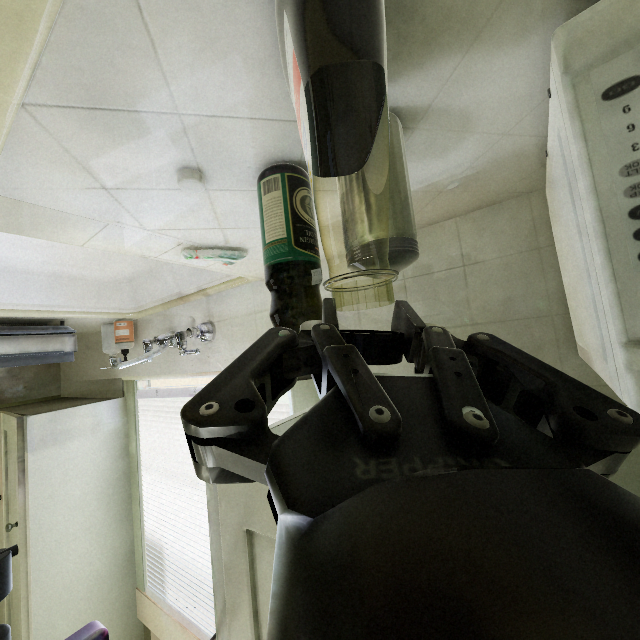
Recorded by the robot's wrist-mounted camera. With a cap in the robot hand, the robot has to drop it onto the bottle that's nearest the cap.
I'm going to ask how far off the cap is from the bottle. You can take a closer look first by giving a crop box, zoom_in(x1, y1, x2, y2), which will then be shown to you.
zoom_in(300, 270, 430, 400)
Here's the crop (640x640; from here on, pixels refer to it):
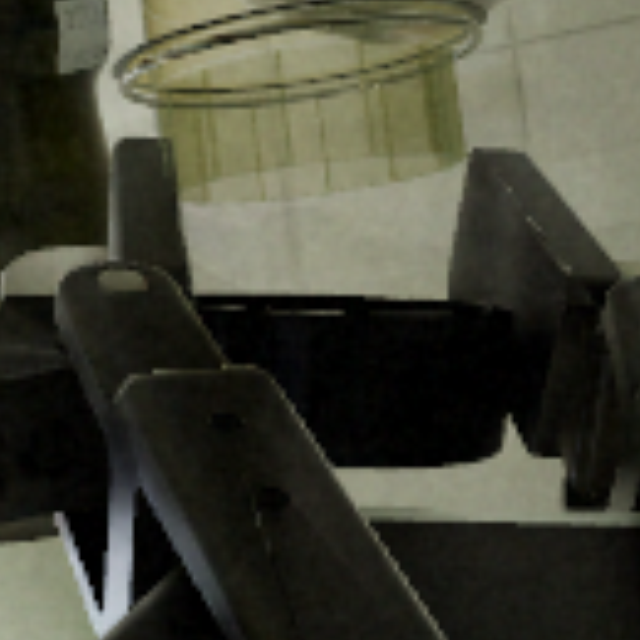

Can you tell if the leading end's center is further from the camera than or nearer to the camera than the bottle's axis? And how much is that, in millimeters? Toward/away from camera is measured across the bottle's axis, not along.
Can't tell exactly from this view: somewhere between 11.0 mm nearer and 10.0 mm further. A closer look or another angle would help.

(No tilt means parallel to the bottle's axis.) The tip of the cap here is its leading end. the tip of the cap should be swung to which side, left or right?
left

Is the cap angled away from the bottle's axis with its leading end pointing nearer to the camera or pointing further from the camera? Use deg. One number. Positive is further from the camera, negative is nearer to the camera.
-5

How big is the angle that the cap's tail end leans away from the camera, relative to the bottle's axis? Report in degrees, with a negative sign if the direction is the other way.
+5

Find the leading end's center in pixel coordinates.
(331,301)

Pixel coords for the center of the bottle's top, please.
(312,181)

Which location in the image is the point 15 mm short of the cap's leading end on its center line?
(326,431)

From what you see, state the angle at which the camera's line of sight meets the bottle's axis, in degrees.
83°

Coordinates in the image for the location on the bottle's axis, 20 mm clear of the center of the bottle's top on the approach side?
(334,352)

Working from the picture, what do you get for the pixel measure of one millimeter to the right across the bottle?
8.7

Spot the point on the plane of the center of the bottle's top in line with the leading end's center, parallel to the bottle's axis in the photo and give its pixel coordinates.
(315,181)

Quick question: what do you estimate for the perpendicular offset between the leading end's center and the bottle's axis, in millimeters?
0.3 mm

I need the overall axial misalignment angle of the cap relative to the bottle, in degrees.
10°
